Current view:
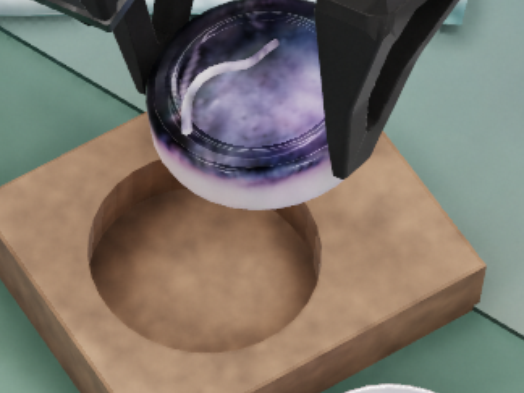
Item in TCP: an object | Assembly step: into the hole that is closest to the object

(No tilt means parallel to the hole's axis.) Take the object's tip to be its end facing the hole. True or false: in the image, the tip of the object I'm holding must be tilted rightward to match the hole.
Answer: False
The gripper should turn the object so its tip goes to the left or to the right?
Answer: So the tip goes to the left.
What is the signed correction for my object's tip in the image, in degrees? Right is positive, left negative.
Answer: -10°
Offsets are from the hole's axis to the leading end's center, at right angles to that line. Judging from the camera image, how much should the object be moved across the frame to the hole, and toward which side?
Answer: 14.3 mm toward the left
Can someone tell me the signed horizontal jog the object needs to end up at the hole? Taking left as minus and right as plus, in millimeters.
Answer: -14.3 mm
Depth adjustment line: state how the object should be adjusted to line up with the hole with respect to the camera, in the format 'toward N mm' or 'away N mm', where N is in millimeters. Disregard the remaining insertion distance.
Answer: toward 9.9 mm
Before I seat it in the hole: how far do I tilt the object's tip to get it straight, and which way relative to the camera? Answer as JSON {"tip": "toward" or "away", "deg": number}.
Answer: {"tip": "away", "deg": 4}
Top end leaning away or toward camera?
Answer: away
